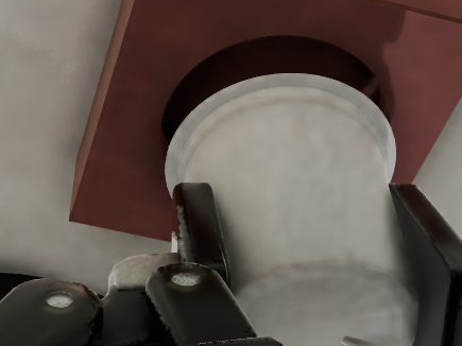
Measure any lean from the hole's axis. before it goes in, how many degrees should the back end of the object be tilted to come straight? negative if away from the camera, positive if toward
+2°
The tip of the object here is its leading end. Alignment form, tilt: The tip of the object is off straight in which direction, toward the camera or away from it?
The tip is off straight by 2° toward the camera.
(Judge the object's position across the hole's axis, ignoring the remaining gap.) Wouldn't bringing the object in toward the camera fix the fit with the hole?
Yes
